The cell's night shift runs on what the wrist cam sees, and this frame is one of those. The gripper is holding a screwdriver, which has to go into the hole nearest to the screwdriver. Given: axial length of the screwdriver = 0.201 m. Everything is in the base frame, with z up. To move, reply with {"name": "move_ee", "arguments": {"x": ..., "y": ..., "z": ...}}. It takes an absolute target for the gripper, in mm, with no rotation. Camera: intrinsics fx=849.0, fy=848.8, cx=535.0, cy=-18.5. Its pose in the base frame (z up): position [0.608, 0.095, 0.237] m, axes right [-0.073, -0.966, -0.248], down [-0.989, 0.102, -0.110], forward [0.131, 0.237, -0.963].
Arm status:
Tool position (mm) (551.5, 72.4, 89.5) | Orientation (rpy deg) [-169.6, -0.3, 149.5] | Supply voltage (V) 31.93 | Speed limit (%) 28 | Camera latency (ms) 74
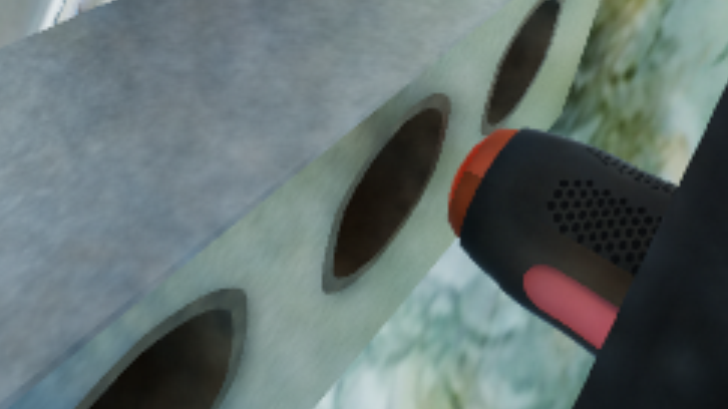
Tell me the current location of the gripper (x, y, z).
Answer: (551.5, 72.4, 89.5)
